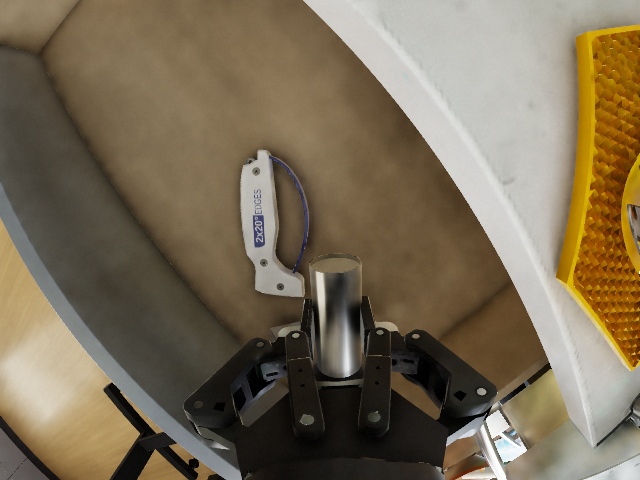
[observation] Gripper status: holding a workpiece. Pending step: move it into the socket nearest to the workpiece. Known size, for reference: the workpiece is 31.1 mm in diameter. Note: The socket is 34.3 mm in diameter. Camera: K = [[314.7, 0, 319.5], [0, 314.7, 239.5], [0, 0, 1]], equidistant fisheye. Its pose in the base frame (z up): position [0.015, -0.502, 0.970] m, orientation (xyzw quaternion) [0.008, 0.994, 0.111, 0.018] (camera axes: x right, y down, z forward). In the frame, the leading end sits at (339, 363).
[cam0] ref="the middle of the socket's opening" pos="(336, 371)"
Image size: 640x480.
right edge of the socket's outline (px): (359, 370)
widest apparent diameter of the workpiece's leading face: 44 px
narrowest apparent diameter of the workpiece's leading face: 28 px
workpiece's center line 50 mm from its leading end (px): (337, 302)
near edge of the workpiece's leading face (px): (340, 378)
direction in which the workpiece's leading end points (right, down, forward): [0.06, 0.95, 0.31]
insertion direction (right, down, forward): [0.06, 0.97, 0.22]
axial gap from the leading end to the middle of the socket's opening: 9.1 mm
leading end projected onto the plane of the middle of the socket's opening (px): (339, 373)
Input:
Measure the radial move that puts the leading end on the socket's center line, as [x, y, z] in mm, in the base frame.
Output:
[2.6, 0.1, -1.8]
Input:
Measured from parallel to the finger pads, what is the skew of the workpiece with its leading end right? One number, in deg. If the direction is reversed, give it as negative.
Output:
-0.1
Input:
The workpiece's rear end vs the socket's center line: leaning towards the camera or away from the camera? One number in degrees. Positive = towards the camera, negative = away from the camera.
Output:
5.4
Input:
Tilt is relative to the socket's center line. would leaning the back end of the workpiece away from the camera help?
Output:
yes
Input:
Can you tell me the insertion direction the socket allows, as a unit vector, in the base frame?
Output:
[-0.04, 1.00, 0.00]
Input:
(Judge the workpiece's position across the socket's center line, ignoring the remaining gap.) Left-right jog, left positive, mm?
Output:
2.6 mm
